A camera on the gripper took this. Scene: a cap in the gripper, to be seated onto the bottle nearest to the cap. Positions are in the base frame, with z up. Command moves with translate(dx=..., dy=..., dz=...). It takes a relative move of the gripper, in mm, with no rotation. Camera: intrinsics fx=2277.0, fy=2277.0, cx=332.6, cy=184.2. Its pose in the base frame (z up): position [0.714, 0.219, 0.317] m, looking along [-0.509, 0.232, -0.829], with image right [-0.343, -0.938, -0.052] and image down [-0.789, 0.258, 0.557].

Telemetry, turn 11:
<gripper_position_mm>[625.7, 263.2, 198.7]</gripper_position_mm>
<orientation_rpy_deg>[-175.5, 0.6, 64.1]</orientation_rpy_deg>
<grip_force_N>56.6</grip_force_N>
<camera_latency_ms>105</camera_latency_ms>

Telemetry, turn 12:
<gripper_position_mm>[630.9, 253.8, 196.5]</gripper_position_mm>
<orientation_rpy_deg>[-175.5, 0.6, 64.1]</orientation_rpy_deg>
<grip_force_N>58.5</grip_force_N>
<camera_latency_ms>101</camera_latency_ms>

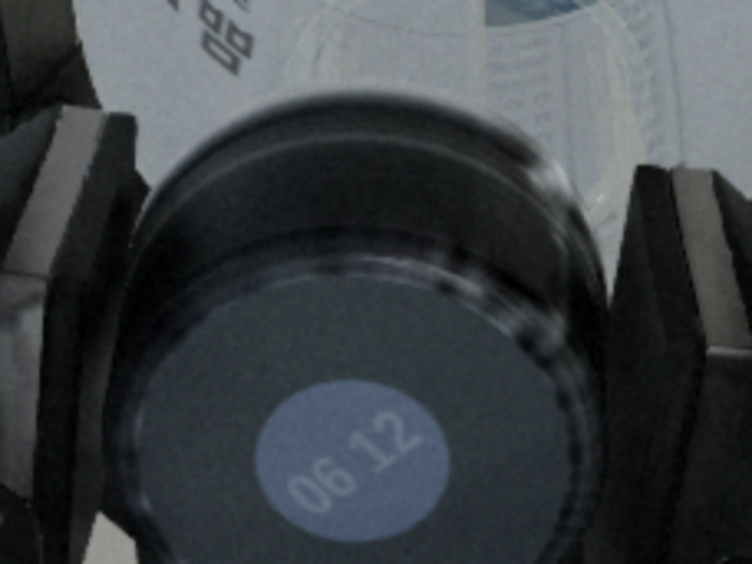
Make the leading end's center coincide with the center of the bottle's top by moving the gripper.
translate(dx=-2.9, dy=-5.9, dz=-4.4)
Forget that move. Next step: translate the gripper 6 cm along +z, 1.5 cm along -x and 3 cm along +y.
translate(dx=-15.0, dy=30.0, dz=60.0)
